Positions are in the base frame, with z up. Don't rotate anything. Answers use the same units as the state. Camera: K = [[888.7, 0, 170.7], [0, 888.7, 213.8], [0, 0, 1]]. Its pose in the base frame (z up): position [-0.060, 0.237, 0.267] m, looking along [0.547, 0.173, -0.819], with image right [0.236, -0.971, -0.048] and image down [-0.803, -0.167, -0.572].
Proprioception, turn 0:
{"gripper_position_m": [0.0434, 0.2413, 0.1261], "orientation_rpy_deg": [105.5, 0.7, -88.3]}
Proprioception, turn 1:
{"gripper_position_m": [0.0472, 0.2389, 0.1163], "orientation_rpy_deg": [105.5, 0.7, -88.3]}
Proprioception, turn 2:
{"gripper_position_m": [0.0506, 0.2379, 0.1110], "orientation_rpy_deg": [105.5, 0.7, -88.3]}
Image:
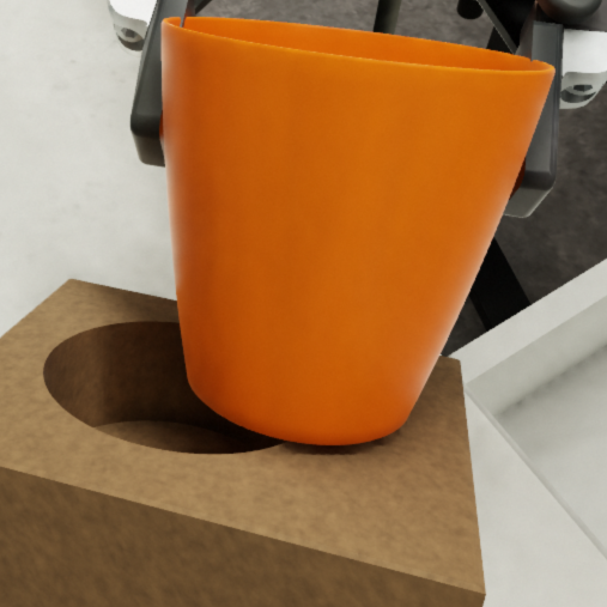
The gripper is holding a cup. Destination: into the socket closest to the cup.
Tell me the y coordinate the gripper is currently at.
0.2379
